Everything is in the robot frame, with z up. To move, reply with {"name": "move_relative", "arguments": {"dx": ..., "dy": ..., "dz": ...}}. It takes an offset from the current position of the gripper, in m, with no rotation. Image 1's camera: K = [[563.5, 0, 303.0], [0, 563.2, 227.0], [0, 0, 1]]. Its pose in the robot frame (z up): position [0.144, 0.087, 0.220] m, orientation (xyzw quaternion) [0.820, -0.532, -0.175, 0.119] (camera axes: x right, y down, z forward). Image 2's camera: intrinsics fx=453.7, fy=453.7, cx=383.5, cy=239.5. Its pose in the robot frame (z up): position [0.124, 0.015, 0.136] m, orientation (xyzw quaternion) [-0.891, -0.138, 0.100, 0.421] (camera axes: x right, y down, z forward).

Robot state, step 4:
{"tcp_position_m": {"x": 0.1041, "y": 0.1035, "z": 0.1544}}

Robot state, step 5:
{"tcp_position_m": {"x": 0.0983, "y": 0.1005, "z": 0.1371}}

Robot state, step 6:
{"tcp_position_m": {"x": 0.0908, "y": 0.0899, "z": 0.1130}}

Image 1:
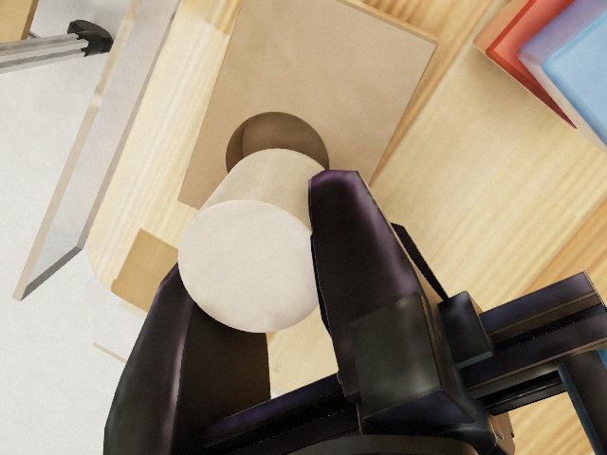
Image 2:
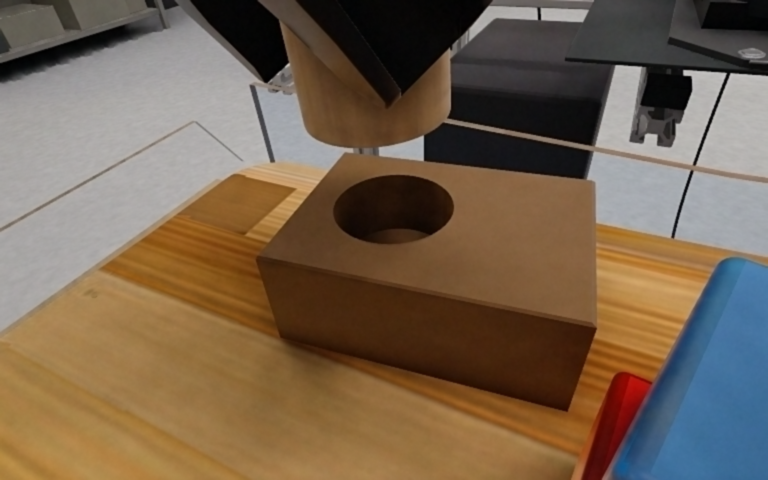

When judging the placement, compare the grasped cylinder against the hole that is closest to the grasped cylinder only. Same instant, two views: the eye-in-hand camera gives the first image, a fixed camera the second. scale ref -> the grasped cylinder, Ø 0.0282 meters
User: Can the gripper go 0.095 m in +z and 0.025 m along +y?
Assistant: {"name": "move_relative", "arguments": {"dx": 0.0000, "dy": 0.0250, "dz": 0.0950}}
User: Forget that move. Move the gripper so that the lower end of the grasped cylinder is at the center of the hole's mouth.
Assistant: {"name": "move_relative", "arguments": {"dx": -0.0004, "dy": 0.0068, "dz": -0.0261}}
